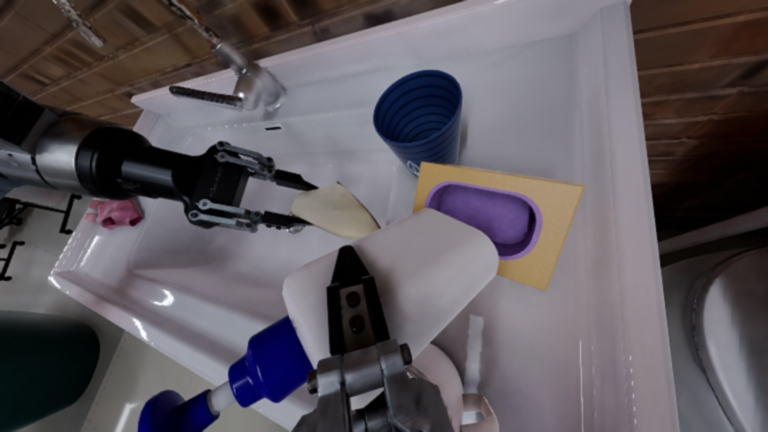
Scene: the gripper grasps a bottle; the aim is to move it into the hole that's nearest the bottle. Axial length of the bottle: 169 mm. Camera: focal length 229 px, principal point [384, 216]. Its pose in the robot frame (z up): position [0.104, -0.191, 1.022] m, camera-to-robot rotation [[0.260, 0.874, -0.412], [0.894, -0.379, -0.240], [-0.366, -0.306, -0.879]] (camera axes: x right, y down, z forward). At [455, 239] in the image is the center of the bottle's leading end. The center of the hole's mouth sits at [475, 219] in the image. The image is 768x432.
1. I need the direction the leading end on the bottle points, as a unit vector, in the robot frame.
[-0.33, 0.75, -0.58]
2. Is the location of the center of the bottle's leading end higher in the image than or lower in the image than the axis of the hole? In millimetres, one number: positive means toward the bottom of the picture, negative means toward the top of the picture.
13.1
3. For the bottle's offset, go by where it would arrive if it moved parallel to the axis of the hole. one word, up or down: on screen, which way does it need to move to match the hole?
up
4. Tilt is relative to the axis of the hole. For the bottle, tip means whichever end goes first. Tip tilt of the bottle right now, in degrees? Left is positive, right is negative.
-22.5°
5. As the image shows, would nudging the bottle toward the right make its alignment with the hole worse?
No
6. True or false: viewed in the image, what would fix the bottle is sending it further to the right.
True
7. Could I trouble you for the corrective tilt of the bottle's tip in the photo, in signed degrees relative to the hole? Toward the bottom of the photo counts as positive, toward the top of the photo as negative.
+16.7°
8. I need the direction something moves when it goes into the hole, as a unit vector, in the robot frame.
[-0.35, 0.35, -0.87]
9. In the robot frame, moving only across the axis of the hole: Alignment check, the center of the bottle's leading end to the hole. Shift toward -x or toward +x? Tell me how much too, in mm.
-x, 5.0 mm
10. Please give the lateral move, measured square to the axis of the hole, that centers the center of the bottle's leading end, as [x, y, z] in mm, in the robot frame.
[-5.0, 13.5, 7.4]
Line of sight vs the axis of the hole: 15.4°
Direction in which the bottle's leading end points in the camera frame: [0.79, -0.39, 0.47]
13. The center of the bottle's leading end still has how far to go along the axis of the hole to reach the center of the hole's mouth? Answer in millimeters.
Unclear from this far: about 12 to 32 mm. A closer look would help.
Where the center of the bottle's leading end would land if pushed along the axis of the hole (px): [461, 234]
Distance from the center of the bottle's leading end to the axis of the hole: 16.2 mm
